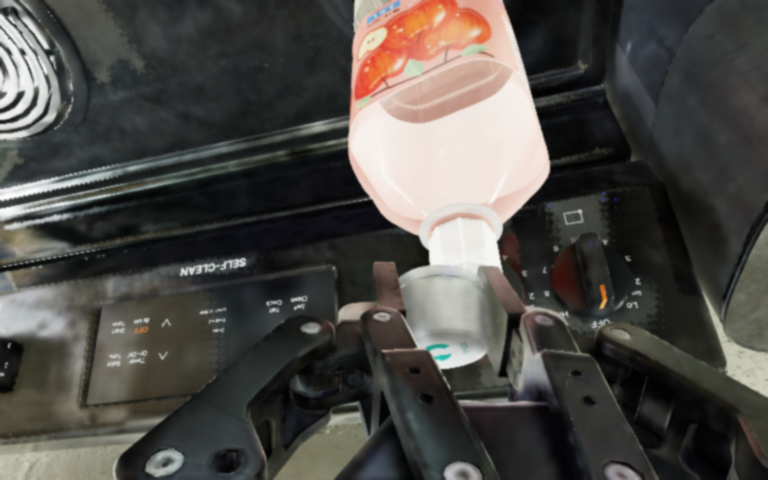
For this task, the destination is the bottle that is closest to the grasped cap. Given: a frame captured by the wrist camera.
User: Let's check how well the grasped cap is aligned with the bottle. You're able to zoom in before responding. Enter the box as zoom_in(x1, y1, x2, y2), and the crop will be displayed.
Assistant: zoom_in(340, 120, 600, 380)
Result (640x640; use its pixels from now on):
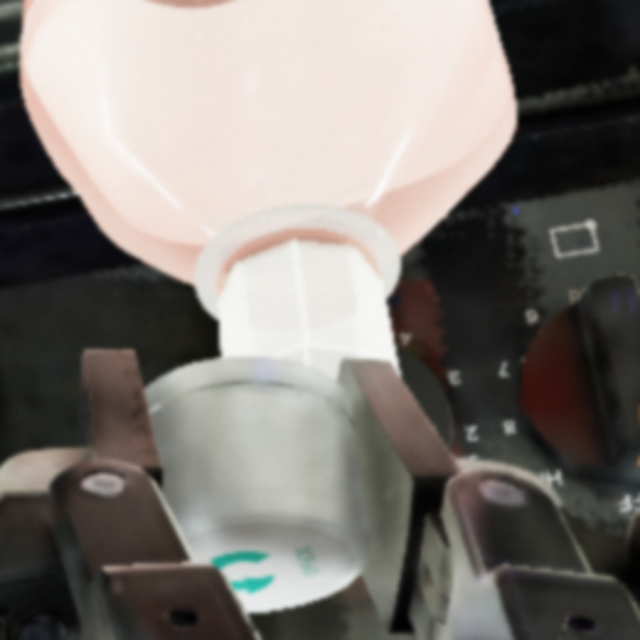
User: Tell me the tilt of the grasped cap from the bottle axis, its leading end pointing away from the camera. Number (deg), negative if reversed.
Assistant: -1
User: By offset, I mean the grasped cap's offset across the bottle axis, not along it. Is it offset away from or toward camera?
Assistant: Toward
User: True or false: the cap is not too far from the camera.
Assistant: True
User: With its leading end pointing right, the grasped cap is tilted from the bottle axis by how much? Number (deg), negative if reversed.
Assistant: -1
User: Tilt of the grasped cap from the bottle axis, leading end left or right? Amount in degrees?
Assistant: 1° left
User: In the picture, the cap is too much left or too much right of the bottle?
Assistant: Too much left
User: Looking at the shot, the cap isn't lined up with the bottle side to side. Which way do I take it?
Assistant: Right
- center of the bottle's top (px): [311, 393]
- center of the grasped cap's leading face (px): [238, 416]
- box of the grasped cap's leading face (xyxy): [127, 353, 350, 471]
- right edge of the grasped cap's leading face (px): [351, 404]
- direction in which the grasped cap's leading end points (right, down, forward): [-0.02, -0.79, 0.61]
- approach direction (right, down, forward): [-0.01, -0.79, 0.62]
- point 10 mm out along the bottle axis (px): [319, 450]
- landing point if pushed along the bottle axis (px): [233, 363]
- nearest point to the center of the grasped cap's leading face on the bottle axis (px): [318, 445]
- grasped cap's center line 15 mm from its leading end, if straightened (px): [247, 512]
